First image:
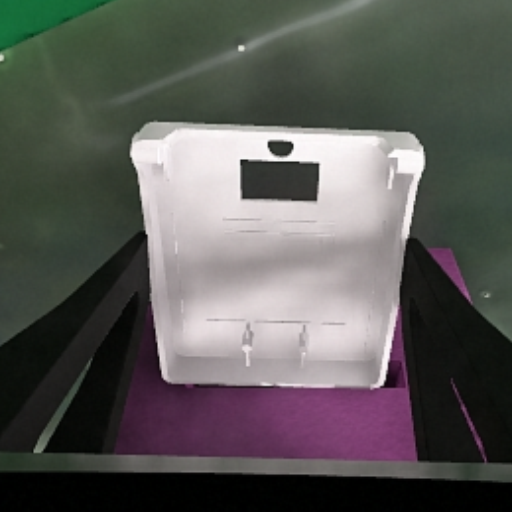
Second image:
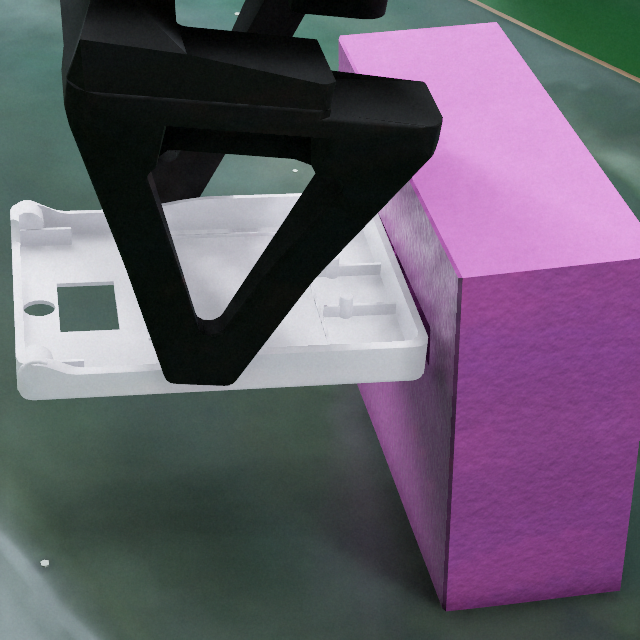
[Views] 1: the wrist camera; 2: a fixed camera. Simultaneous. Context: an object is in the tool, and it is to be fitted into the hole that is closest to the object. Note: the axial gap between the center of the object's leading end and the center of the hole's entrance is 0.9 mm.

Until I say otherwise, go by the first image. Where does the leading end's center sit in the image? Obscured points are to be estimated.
(274, 373)
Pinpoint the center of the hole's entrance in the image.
(296, 373)
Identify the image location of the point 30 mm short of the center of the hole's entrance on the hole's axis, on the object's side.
(298, 301)
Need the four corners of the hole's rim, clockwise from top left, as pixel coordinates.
(191, 358), (401, 360), (406, 388), (184, 386)
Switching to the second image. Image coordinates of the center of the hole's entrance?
(393, 266)
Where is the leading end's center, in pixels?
(396, 279)
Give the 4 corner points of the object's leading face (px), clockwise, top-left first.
(370, 191), (431, 342), (426, 378), (367, 225)
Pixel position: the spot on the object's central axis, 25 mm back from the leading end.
(289, 283)
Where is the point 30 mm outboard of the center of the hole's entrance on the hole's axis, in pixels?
(267, 280)
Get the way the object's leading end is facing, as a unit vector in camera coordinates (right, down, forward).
[0.98, -0.04, 0.18]
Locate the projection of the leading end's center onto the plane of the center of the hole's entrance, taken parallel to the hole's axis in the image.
(400, 278)
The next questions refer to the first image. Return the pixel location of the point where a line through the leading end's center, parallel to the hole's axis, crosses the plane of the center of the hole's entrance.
(274, 375)
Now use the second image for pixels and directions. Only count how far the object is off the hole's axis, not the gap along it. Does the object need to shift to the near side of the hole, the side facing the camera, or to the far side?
far
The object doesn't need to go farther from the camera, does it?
Yes, it does.
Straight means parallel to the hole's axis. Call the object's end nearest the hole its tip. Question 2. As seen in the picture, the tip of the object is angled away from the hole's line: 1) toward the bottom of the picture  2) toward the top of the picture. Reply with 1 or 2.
1
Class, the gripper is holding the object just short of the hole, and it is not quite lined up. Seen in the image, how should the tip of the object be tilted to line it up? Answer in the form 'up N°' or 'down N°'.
up 4°
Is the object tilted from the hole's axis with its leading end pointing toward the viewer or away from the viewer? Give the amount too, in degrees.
Away, 1 degree
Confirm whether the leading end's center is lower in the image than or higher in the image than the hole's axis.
Lower
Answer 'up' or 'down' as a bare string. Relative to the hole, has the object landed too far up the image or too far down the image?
down
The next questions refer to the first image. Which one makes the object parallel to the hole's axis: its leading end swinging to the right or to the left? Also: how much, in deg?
Right, 1 degree
